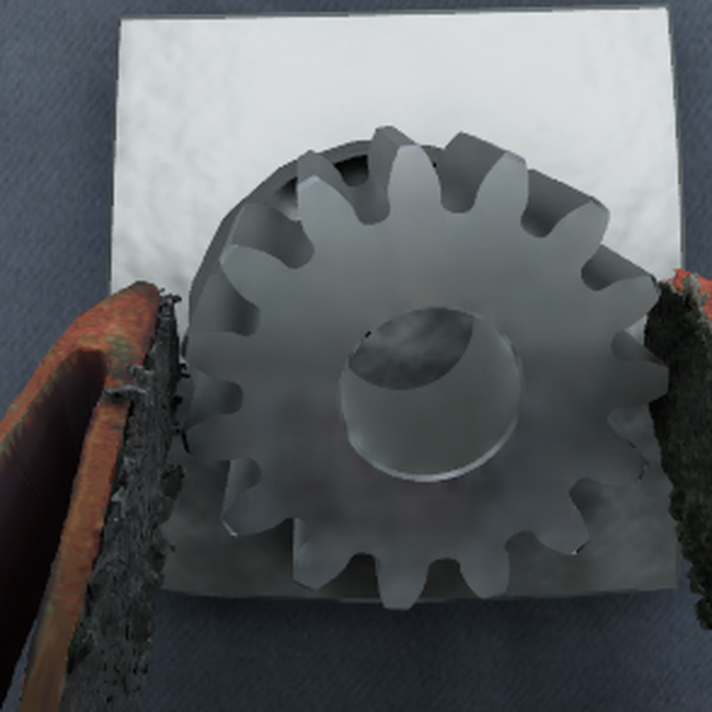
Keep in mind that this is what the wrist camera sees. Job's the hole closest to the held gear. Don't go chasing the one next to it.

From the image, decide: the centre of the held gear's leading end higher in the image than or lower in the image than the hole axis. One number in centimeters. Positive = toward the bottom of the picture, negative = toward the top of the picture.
-0.1
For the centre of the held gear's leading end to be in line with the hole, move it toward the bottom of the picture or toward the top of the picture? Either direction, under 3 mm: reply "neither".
neither
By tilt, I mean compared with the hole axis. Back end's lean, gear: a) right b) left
a
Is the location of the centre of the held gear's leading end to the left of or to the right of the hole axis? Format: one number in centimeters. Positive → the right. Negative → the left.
0.3
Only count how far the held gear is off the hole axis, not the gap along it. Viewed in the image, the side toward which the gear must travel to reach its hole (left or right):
Left
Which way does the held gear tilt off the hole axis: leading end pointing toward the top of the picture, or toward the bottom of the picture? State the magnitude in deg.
12 deg up
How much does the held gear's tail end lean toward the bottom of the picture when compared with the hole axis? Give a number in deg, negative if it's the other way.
12
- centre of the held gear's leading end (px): [403, 322]
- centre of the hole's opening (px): [378, 330]
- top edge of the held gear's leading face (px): [402, 124]
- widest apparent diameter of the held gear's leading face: 392 px
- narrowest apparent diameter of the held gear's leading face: 370 px
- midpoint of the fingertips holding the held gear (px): [418, 371]
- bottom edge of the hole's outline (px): [378, 518]
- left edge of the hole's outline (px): [185, 331]
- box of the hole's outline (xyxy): [188, 141, 570, 517]
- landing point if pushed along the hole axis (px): [402, 319]
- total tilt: 13 deg
